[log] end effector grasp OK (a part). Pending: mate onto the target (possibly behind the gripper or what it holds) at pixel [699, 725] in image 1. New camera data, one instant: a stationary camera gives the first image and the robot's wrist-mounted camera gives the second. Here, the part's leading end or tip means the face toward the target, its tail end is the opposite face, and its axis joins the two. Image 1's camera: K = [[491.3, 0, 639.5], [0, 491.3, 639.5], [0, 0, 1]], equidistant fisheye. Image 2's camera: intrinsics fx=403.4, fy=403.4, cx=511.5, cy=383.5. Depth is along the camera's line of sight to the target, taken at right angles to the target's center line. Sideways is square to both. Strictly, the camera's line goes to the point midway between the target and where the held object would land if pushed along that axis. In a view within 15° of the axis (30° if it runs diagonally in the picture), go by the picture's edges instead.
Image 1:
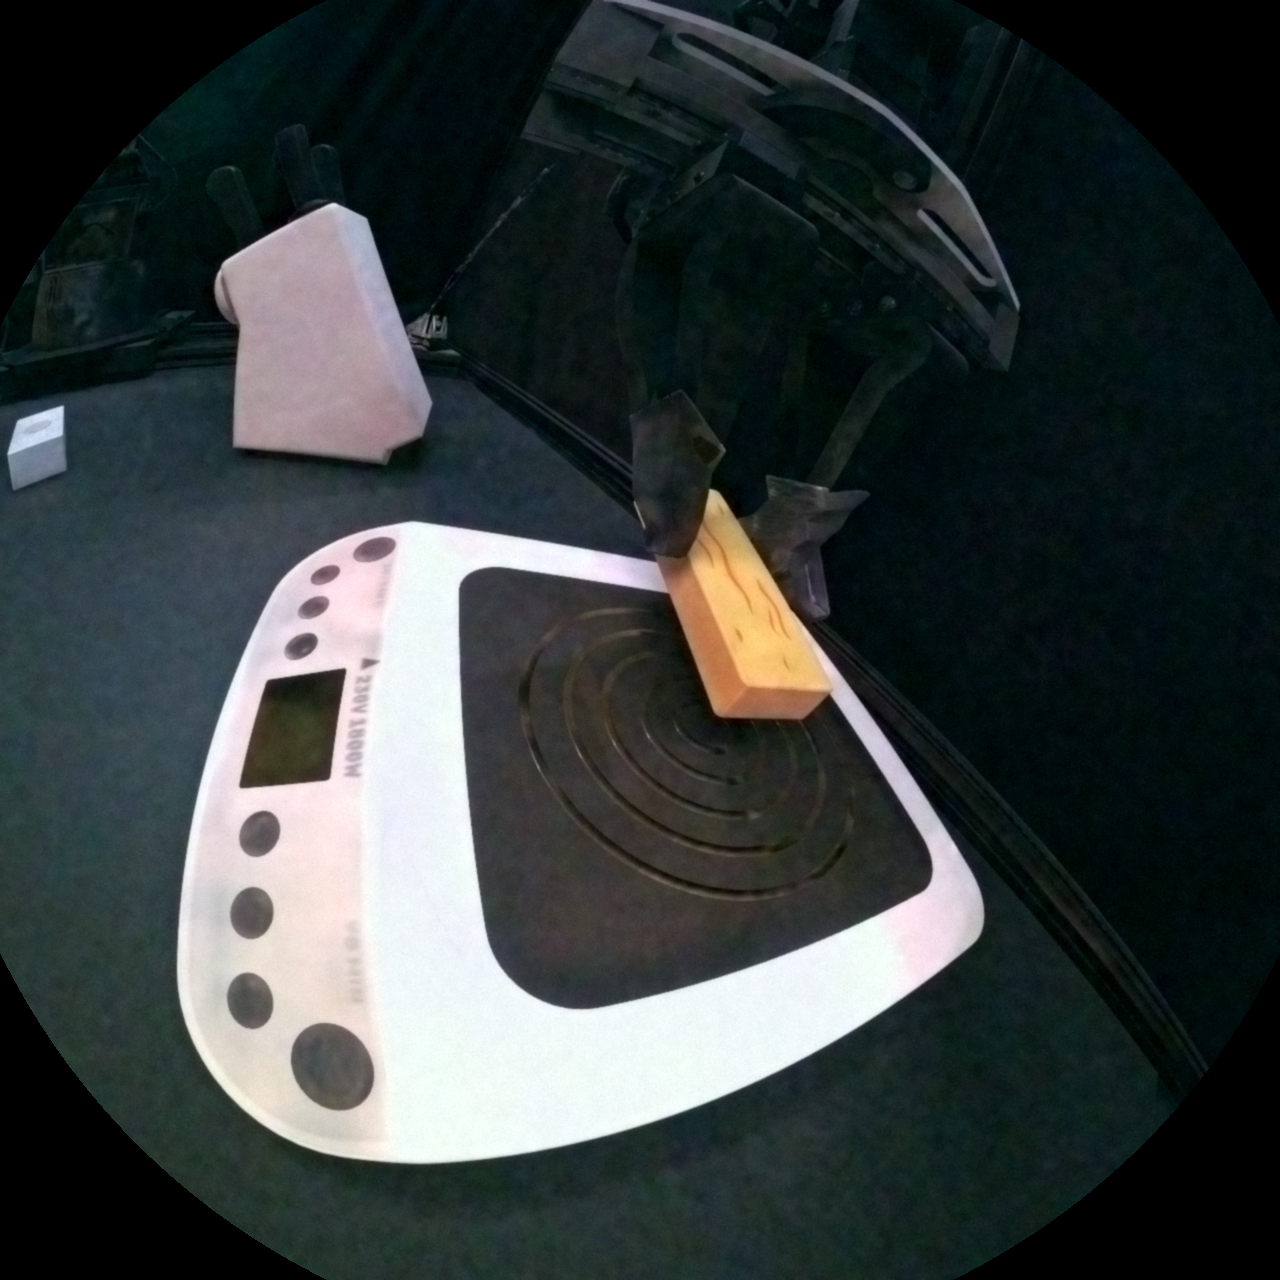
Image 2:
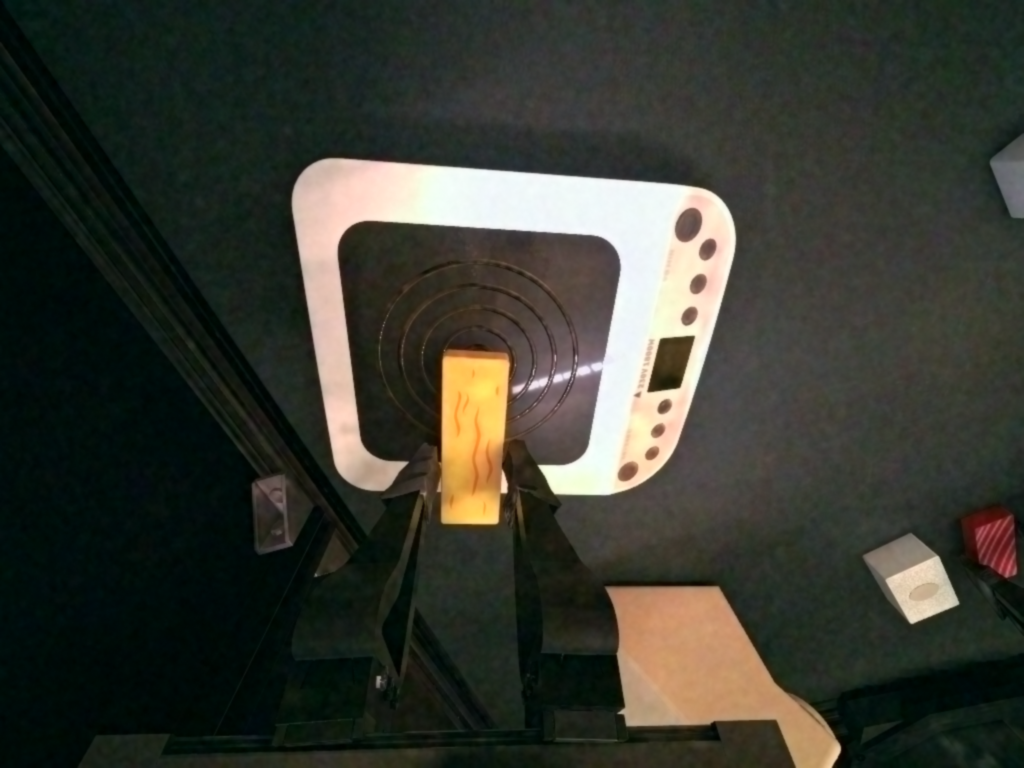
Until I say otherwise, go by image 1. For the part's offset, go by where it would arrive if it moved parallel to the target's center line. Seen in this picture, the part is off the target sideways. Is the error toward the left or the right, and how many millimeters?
Toward the left, 14.6 mm
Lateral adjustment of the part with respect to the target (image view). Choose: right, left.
Right
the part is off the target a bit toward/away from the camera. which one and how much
away, 20.6 mm
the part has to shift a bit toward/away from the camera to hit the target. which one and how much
toward, 20.6 mm
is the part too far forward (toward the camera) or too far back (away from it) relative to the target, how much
too far back, 20.6 mm
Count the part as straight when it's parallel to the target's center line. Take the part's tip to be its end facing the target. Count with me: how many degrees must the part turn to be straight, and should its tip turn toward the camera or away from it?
5.8 degrees, toward the camera.
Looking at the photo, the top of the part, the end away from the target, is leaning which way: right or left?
right
